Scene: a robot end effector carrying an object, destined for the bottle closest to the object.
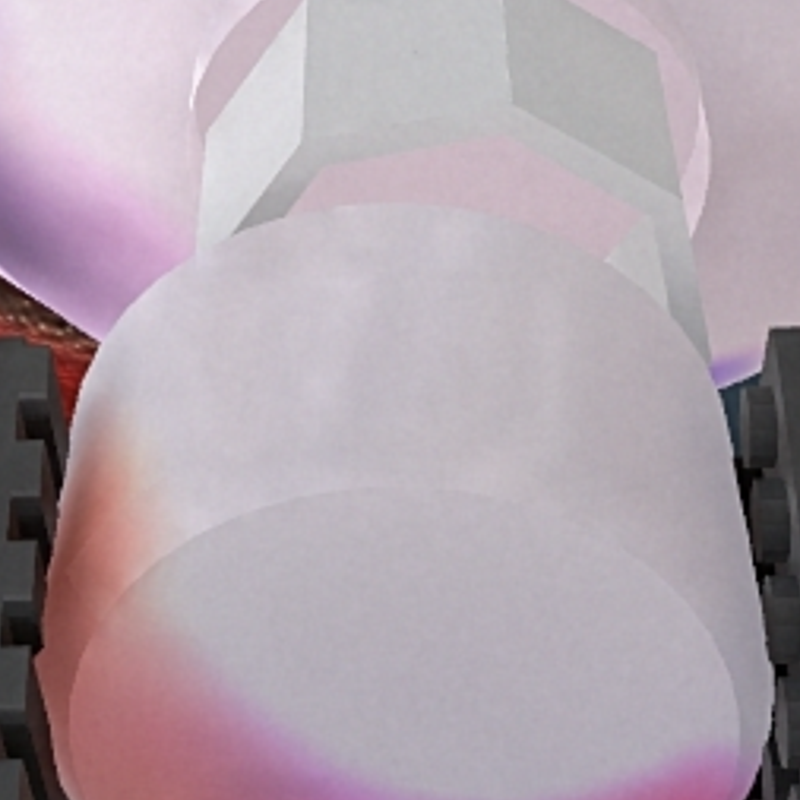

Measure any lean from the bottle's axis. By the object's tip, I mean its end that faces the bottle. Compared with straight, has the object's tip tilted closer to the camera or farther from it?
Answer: Farther from the camera.

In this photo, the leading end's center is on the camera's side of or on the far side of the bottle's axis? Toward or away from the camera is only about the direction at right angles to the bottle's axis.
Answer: Far side

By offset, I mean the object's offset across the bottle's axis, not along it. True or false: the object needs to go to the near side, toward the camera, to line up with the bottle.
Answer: True

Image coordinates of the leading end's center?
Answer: [402, 472]

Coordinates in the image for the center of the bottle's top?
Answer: [456, 325]

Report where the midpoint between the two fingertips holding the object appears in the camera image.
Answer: [402, 518]

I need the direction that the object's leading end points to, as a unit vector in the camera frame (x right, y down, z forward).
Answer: [-0.03, -0.49, 0.87]

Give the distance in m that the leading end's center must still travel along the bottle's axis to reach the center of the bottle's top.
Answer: 0.005 m

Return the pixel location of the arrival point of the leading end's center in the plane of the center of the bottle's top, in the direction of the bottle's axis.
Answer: [401, 395]
